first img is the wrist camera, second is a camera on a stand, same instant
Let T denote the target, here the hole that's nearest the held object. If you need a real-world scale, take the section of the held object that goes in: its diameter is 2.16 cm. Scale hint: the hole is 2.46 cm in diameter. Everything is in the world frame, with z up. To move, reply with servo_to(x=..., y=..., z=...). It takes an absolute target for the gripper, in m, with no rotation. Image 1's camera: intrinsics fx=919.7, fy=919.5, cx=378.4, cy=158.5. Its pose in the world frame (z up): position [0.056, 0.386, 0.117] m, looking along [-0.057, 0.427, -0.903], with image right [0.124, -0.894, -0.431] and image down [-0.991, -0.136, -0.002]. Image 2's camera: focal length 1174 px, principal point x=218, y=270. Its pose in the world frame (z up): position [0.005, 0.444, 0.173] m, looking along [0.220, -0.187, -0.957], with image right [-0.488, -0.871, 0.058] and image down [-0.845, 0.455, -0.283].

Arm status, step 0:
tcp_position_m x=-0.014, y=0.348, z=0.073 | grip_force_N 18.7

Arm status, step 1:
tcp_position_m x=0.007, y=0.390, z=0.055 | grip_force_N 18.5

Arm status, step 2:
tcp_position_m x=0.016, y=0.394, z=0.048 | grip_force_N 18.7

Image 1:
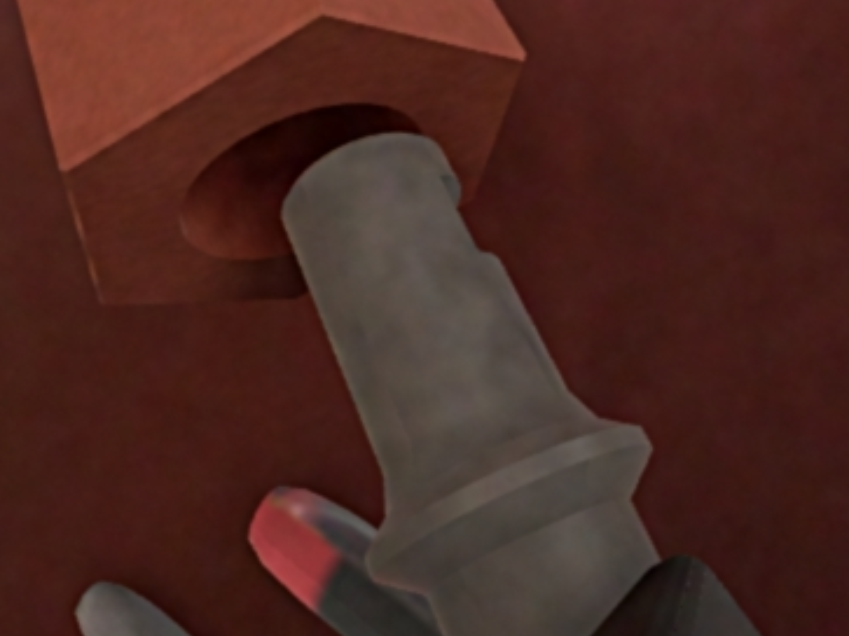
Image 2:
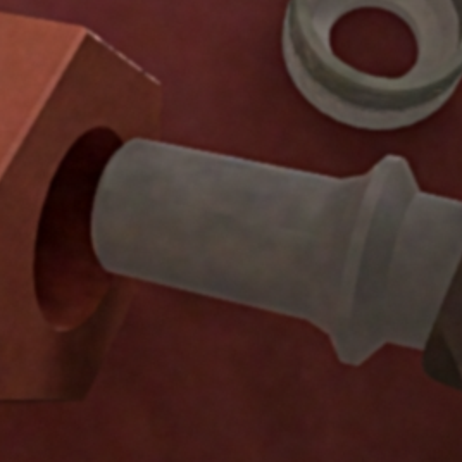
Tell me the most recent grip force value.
18.7 N
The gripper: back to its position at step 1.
servo_to(x=0.007, y=0.390, z=0.055)
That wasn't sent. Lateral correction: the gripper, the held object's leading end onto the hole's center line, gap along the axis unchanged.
servo_to(x=0.013, y=0.398, z=0.050)
